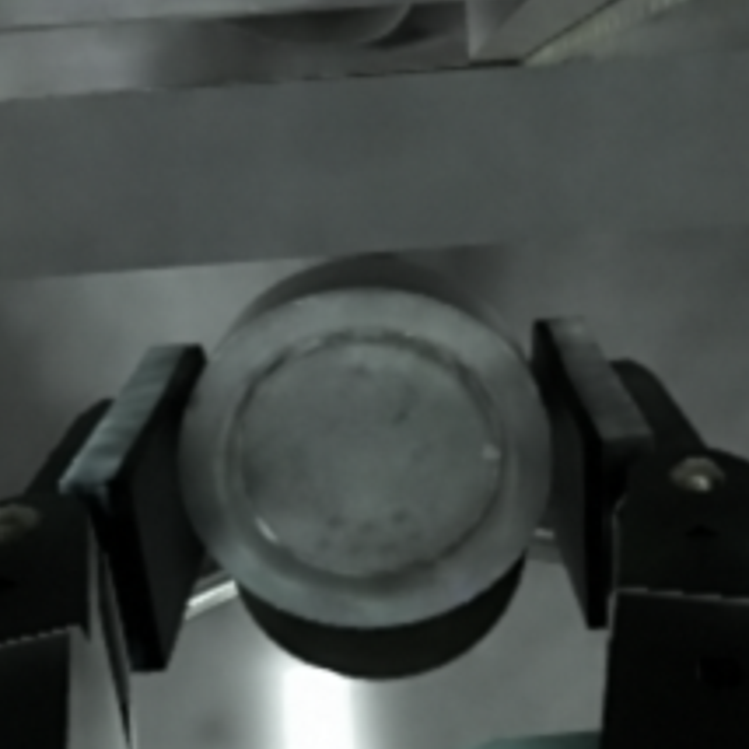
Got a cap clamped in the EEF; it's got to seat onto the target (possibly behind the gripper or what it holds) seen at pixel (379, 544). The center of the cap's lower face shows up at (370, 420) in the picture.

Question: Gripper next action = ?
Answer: Tilt the cap's tail end 8° closer to the camera, pivoting on its leading end. Move the cap 1.1 mm right and 20.4 mm farther from the camera. Then push it straight on.
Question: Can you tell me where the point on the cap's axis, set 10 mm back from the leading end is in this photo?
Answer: (369, 458)
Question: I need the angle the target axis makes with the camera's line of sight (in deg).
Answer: 24°
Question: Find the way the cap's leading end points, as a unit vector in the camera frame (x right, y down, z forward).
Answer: [-0.05, -0.32, 0.95]
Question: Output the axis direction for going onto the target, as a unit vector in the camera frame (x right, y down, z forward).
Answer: [-0.07, -0.18, 0.98]
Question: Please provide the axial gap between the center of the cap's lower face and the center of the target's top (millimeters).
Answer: 9.9 mm
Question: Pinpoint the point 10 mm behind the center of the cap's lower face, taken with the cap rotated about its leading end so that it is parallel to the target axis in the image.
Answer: (370, 446)
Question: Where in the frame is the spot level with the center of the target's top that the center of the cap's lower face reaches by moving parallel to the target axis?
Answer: (371, 399)
